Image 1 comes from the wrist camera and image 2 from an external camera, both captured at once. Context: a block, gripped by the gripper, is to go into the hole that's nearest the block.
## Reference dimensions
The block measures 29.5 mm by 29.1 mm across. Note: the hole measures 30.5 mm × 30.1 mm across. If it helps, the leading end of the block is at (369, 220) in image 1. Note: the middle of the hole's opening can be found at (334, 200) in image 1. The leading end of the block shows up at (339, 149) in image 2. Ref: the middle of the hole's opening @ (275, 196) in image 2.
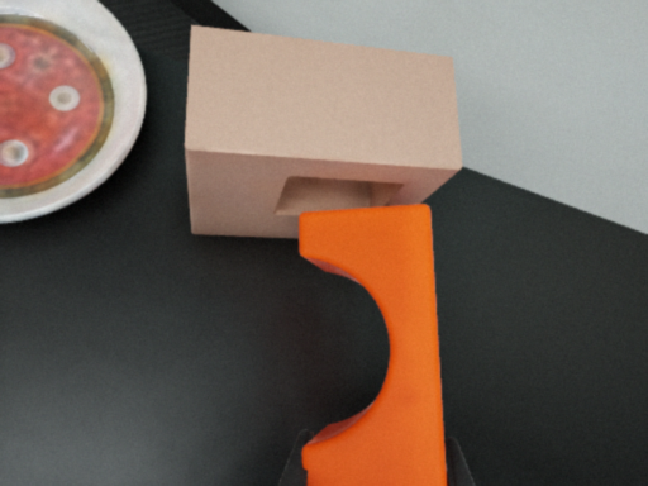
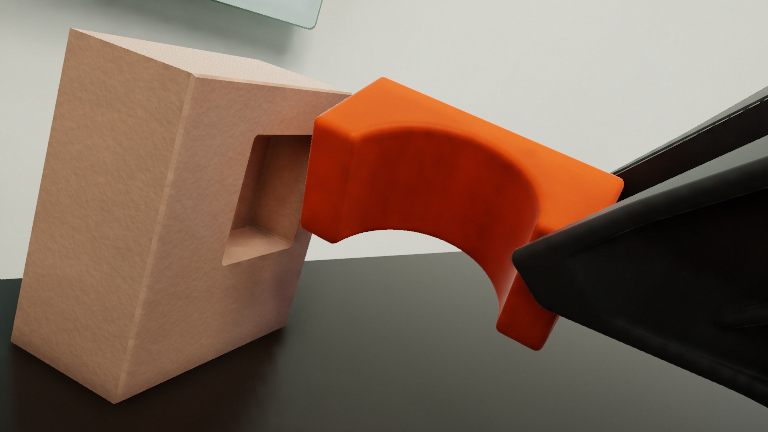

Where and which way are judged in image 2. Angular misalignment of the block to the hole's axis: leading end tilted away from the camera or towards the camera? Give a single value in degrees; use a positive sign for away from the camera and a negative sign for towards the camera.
-2
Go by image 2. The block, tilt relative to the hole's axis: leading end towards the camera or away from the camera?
towards
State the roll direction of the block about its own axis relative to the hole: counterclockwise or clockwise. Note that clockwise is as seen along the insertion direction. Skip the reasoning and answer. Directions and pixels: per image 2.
counterclockwise
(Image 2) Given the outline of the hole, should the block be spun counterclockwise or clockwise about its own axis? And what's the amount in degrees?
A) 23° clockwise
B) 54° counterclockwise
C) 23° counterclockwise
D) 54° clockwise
A
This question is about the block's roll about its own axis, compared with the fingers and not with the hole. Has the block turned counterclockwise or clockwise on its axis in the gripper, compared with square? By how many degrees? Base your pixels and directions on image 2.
counterclockwise, 6°
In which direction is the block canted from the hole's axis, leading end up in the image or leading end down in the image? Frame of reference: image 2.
up
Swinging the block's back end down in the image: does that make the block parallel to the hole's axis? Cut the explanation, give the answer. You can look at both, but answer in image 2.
no
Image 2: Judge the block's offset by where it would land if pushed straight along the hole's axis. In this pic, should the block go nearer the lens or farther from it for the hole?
Nearer
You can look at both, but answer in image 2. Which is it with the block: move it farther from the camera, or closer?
Move it closer to the camera, 1.4 mm.
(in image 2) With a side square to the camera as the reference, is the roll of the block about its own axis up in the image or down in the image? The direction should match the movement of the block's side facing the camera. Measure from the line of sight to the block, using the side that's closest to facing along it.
down
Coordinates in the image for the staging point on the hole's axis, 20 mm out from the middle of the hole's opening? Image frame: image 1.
(335, 271)
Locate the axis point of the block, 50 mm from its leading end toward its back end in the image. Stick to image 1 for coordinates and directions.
(377, 434)
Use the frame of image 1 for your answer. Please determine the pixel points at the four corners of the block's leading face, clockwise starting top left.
(297, 210), (430, 201), (429, 229), (322, 235)
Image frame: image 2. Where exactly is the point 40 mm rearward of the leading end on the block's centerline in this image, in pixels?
(495, 224)
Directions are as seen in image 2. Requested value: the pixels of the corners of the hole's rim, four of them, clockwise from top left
(255, 134), (323, 134), (291, 247), (220, 266)
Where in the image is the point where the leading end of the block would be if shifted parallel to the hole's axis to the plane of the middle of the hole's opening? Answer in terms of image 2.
(302, 135)
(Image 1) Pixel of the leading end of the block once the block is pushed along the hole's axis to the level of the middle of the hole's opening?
(367, 181)
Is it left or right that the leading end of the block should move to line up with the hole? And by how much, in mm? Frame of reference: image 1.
left, 8.9 mm
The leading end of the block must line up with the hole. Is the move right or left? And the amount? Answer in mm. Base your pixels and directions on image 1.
left, 8.9 mm
